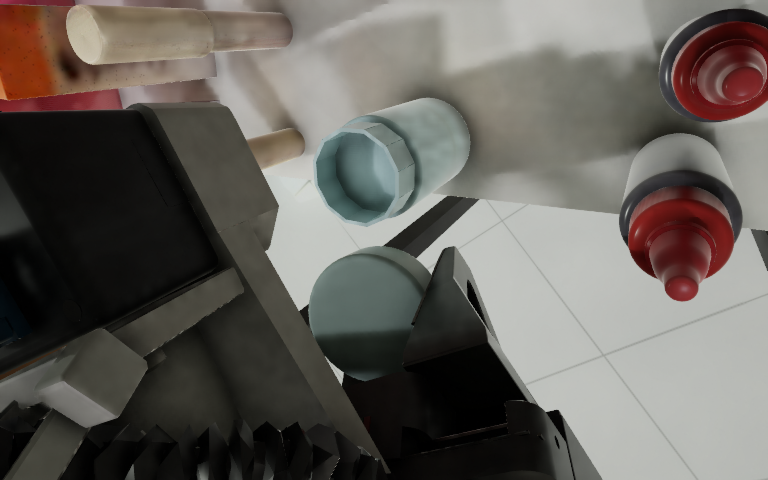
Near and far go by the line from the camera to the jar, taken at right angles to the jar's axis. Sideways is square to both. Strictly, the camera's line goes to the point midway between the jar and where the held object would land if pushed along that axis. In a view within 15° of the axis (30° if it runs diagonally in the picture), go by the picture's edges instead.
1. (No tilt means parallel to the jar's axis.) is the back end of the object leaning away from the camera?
no
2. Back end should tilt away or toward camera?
away
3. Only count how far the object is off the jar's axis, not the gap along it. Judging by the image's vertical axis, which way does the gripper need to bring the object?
Up
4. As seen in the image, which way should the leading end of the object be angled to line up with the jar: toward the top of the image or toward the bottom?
top
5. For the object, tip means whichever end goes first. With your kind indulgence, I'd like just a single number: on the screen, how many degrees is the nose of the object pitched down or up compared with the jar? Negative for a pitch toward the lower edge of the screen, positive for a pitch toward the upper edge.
-4.7°
